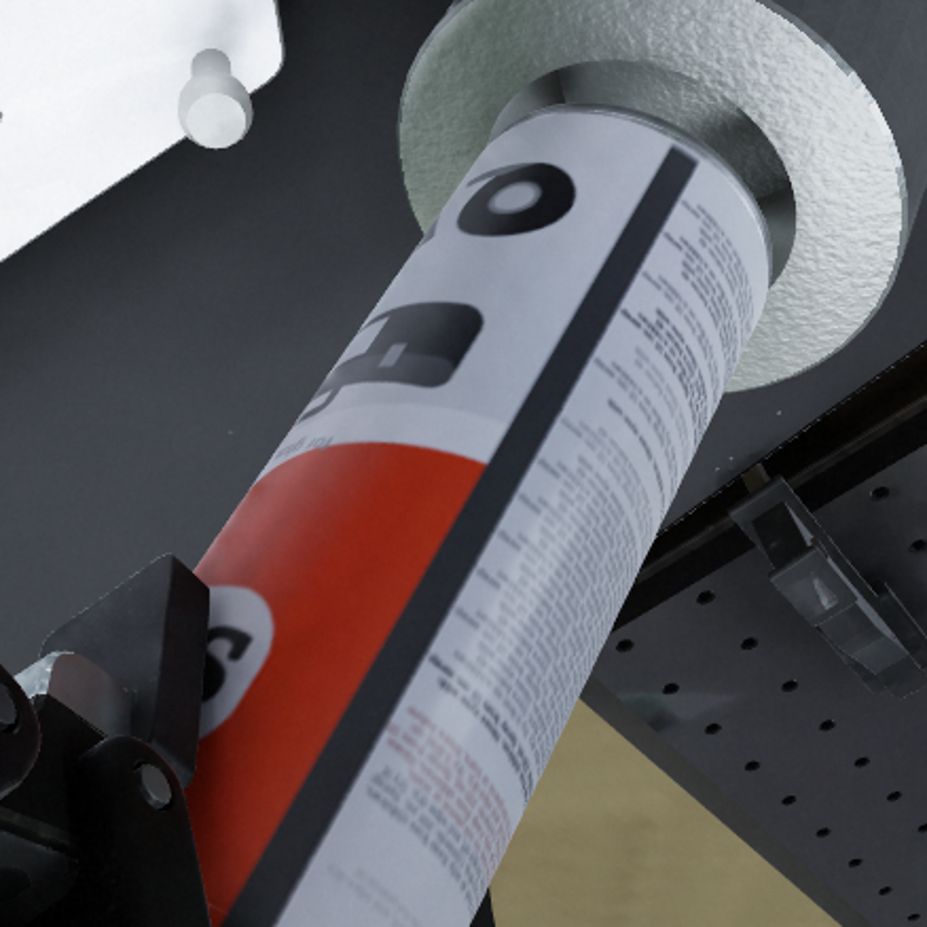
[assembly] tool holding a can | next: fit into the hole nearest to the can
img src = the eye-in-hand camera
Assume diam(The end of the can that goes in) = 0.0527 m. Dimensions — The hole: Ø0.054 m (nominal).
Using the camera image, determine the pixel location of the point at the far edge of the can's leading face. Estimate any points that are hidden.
(570, 329)
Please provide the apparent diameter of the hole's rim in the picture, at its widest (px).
324 px
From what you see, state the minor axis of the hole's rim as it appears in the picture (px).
253 px
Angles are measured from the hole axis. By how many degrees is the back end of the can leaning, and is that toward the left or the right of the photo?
2°, toward the left.
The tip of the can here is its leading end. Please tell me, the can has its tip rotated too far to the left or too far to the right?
Too far to the right.
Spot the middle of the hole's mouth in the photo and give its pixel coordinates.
(634, 204)
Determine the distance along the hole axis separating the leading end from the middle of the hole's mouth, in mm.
8.0 mm
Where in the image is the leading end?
(618, 235)
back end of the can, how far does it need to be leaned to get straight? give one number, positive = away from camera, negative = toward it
-2°
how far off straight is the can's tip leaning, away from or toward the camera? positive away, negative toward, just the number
-2°
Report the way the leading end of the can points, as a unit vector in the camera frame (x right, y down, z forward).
[0.45, -0.74, 0.50]
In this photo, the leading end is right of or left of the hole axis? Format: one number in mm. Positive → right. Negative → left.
0.1
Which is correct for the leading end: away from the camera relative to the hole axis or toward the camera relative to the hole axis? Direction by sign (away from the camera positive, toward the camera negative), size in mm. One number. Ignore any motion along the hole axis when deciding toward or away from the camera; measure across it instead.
0.3
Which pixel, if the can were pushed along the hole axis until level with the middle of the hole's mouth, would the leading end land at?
(634, 206)
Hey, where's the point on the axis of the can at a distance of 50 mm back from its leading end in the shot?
(494, 450)
